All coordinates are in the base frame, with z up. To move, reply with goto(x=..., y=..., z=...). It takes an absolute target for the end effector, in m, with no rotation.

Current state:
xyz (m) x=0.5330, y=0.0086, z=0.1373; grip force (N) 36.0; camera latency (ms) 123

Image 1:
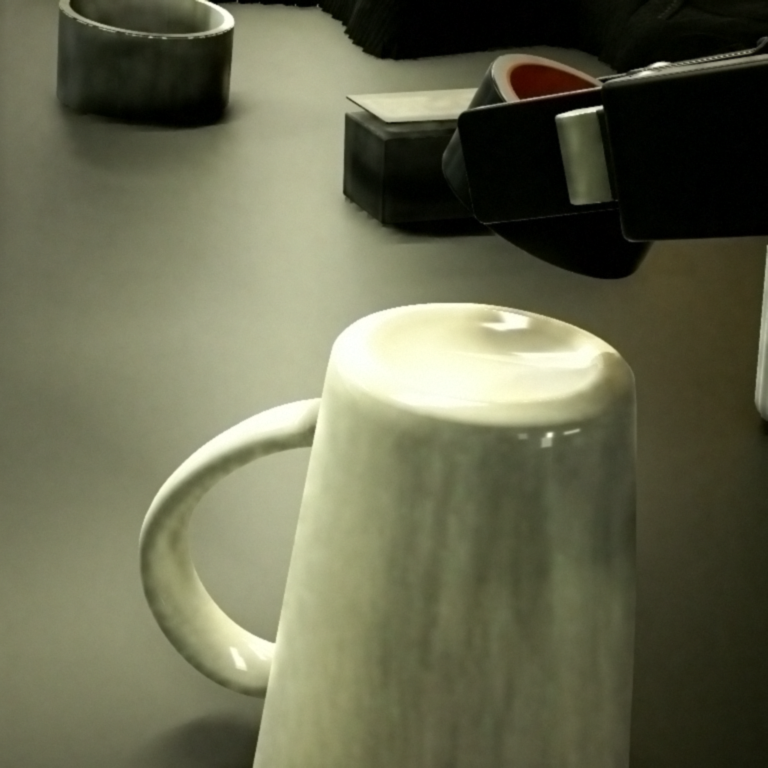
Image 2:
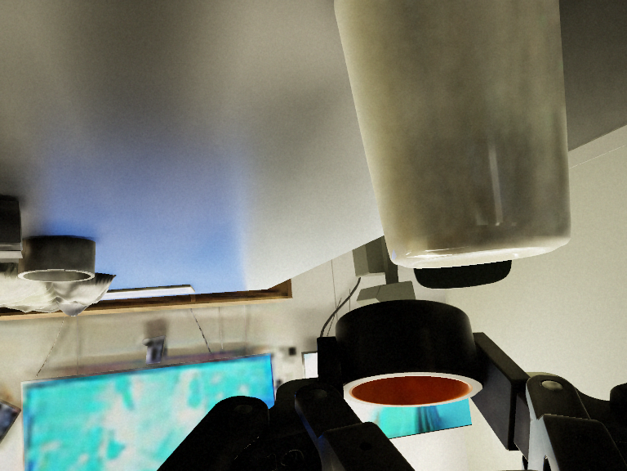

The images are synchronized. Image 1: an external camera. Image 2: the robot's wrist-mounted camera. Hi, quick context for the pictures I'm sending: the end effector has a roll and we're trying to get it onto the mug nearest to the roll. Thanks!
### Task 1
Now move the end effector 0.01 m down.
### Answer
goto(x=0.5330, y=0.0086, z=0.1273)

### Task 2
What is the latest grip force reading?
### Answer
36.0 N

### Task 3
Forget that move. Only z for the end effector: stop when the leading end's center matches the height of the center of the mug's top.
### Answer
goto(x=0.5330, y=0.0086, z=0.1163)
